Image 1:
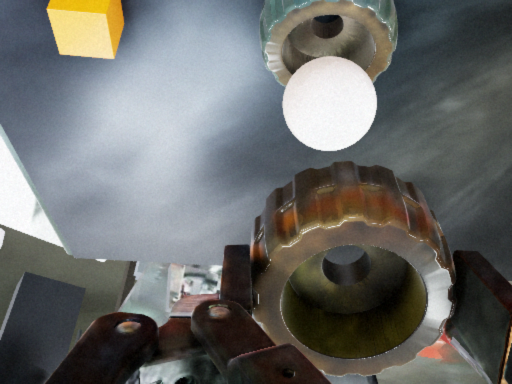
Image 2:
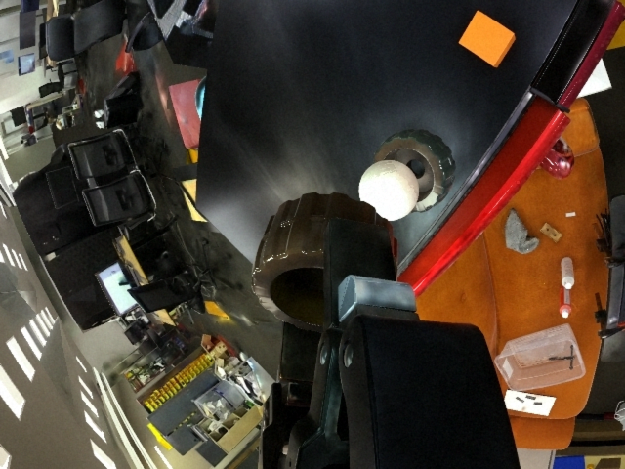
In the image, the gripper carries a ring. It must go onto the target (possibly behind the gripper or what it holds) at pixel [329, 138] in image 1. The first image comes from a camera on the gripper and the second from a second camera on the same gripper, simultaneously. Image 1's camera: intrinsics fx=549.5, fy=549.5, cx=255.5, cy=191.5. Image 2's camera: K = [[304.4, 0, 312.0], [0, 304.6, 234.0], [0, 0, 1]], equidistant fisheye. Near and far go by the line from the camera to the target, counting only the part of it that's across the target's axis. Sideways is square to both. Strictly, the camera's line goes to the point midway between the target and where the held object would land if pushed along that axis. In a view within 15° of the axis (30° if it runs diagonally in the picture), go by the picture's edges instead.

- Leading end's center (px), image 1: (342, 244)
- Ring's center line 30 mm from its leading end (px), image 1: (352, 301)
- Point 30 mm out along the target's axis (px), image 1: (328, 203)
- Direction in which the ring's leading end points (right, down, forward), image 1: [0.05, -0.46, 0.89]
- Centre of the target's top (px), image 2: (376, 200)
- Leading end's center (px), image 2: (330, 245)
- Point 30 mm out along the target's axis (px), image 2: (350, 222)
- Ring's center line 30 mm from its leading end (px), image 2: (320, 297)
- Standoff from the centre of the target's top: 47 mm
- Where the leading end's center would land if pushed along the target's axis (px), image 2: (374, 208)
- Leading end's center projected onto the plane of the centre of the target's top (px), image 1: (342, 138)

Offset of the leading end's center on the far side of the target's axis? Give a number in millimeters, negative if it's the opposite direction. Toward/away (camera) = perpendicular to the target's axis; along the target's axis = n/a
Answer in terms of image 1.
0

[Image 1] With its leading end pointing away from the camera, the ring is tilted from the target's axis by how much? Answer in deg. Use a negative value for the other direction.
27

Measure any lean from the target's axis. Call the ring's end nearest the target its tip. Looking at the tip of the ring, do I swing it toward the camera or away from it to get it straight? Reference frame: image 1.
Toward

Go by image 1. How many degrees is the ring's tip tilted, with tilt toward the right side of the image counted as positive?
-5°

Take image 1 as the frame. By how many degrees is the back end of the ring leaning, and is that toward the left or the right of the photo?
5°, toward the right.
